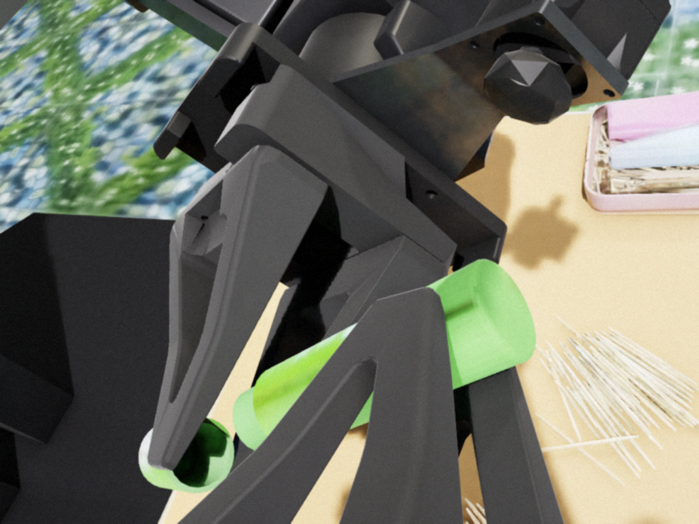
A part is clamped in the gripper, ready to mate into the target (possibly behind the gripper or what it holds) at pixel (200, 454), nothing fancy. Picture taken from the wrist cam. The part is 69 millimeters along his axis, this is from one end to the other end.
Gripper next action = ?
Swing the part's tail end 14° toward the bottom of the picture and 13° nearer to the camera, pivoting on its leading end. Move the part 7.8 mm toward the bottom of the picture and 4.2 mm nearer to the camera. Then slide it straight in.
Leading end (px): (258, 419)
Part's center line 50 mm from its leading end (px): (423, 344)
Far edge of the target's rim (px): (229, 453)
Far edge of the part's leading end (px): (282, 421)
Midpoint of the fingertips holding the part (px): (444, 324)
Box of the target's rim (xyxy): [169, 422, 229, 487]
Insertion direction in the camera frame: [-0.56, 0.25, 0.79]
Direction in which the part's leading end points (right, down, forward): [-0.71, 0.43, 0.56]
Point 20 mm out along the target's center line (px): (231, 455)
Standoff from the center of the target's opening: 25.6 mm
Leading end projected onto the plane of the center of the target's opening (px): (216, 423)
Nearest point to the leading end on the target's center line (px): (240, 455)
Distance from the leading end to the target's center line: 8.9 mm
